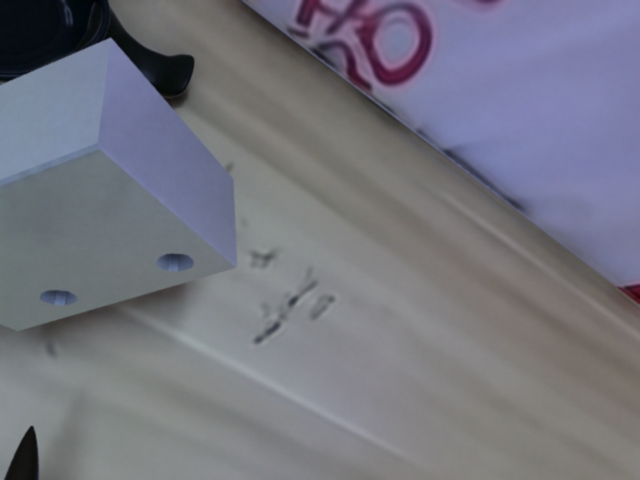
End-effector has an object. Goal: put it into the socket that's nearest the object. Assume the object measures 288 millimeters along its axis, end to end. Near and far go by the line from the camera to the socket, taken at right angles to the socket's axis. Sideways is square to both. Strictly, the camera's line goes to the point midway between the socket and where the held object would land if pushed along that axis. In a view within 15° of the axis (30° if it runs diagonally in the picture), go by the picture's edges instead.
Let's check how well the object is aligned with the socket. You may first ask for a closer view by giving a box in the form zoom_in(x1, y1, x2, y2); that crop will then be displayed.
zoom_in(0, 230, 210, 440)
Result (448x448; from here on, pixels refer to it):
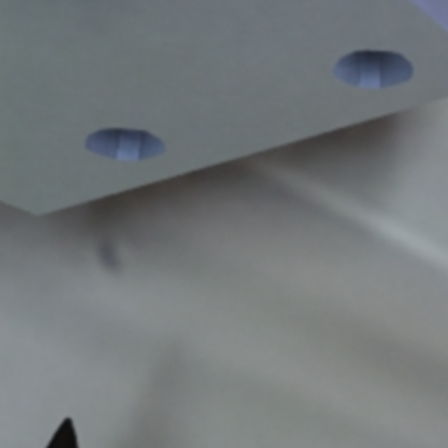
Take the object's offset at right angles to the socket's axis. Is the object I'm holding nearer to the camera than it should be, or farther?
It's nearer than it should be.
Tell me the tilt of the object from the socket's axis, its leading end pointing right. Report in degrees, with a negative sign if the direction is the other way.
2
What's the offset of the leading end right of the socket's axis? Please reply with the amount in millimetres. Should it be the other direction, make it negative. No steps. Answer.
-1
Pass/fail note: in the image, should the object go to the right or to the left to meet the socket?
To the right
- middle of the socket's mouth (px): (125, 144)
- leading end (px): (68, 418)
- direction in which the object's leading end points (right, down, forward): [-0.09, -0.84, 0.54]
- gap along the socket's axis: 31 mm
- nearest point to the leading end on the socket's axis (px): (83, 424)
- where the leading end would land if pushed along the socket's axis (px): (112, 133)
